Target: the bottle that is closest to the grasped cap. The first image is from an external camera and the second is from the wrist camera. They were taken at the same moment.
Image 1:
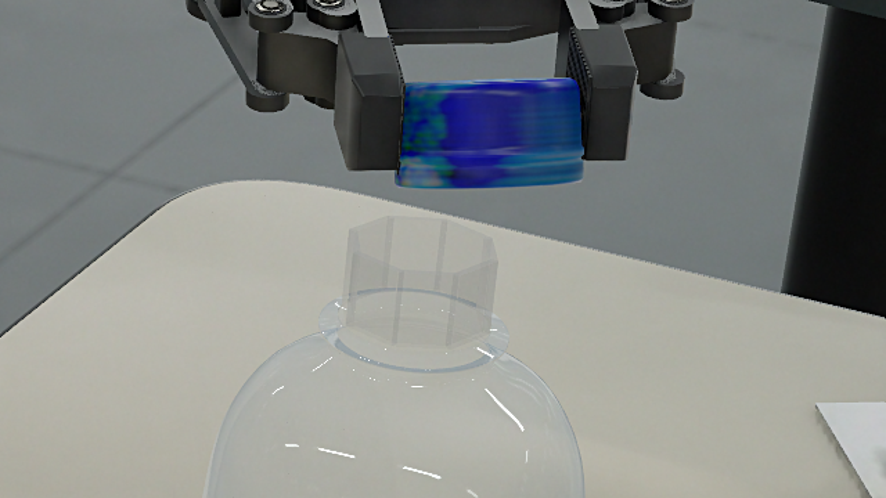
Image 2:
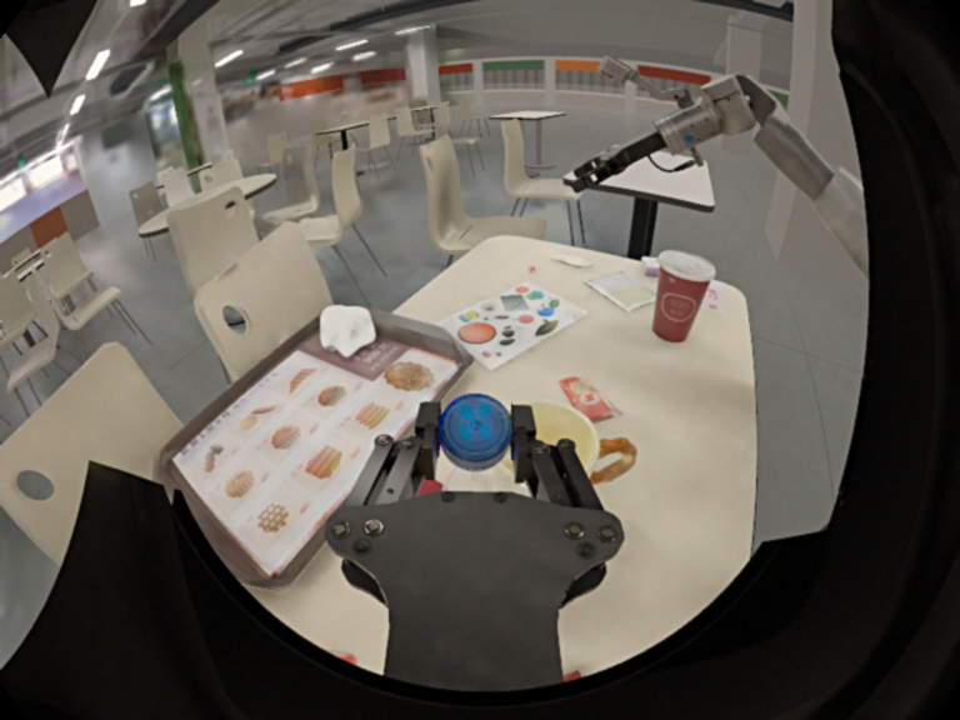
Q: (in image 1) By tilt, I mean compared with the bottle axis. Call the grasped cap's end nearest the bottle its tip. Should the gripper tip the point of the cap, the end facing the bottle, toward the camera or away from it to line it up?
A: Away from it
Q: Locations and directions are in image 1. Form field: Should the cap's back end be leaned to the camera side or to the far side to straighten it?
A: The back end should be leaned 18.6° to the camera side.
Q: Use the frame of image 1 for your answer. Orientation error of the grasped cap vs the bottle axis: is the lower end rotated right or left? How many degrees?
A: 8.2° right
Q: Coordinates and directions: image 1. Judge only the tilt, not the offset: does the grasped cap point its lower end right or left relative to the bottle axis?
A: right
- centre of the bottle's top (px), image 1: (423, 245)
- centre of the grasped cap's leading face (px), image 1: (489, 183)
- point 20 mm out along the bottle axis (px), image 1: (435, 134)
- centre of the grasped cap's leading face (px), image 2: (474, 438)
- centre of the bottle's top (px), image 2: (496, 457)
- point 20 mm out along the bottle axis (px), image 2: (496, 430)
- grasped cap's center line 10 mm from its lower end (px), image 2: (475, 430)
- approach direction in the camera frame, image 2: [0.04, 0.77, 0.64]
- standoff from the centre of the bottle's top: 1.23 cm
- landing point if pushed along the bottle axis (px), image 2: (476, 454)
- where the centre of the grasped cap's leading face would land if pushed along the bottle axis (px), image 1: (481, 251)
